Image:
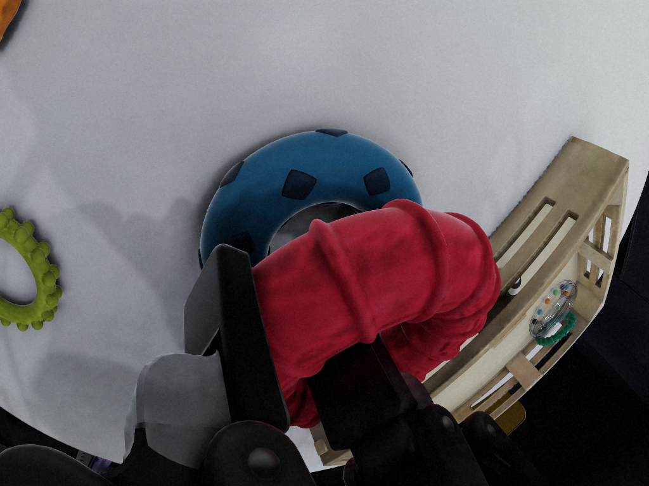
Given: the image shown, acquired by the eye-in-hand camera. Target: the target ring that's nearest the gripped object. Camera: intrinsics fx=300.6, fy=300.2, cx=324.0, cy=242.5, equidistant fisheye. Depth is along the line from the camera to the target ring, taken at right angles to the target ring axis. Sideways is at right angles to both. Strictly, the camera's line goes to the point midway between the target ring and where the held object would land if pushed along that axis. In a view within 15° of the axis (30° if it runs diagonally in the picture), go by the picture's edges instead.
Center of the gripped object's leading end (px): (342, 306)
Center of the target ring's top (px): (332, 270)
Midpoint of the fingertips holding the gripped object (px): (265, 306)
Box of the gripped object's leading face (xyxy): [218, 204, 445, 367]
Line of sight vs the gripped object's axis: 60 degrees
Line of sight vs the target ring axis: 41 degrees
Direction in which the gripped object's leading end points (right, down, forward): [-0.35, -0.65, 0.67]
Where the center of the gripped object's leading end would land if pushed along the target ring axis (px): (325, 275)

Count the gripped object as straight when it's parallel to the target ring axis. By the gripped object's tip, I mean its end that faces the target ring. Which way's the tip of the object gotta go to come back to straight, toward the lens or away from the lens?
Away

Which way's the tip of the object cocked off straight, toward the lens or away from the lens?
Toward

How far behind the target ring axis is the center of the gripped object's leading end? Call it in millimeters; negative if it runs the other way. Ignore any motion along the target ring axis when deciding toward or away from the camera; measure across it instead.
0
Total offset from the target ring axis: 3 mm
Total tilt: 12 degrees
